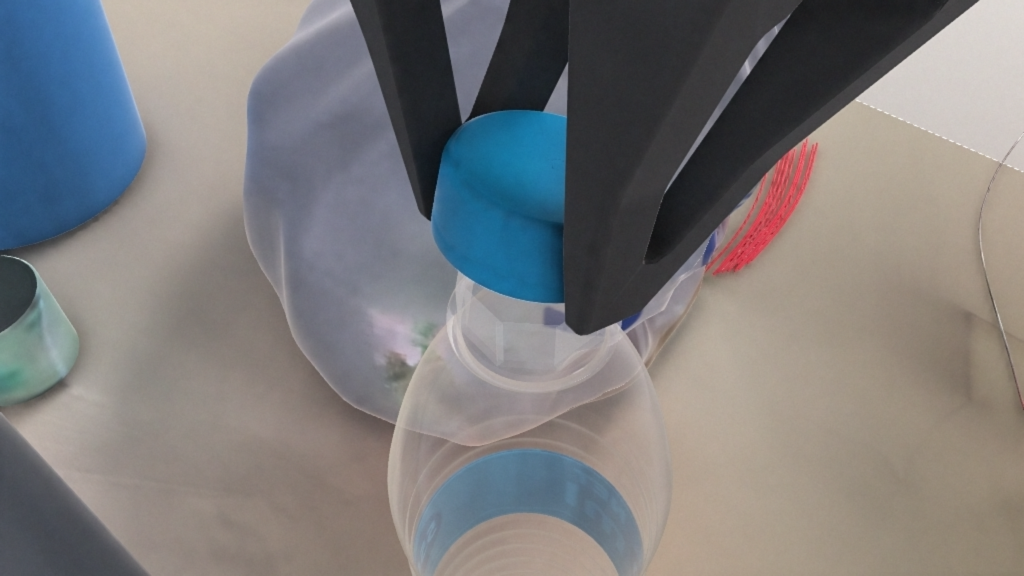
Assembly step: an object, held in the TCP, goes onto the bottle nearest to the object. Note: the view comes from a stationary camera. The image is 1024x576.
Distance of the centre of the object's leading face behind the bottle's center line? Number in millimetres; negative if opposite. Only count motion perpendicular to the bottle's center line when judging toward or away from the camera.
2
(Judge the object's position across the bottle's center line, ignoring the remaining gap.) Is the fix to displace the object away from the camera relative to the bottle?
No
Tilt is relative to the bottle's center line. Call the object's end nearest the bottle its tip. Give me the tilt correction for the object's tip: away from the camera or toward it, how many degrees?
Away from the camera, 9°
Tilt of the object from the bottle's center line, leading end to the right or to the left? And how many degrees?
Left, 10 deg
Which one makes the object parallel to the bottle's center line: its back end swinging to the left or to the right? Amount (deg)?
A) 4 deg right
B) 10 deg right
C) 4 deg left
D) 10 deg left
D
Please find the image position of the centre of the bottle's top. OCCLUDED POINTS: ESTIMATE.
[534, 269]
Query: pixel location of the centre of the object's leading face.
[531, 235]
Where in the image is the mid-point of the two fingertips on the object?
[524, 262]
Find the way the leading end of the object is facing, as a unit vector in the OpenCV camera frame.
[-0.18, 0.74, 0.65]
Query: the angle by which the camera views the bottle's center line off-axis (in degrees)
41 deg
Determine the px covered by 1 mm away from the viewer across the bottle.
4.6
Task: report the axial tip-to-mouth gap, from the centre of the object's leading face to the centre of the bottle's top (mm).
6 mm
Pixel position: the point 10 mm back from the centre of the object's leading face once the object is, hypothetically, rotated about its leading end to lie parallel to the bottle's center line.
[532, 190]
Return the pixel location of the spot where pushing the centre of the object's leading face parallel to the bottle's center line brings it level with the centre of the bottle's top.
[530, 261]
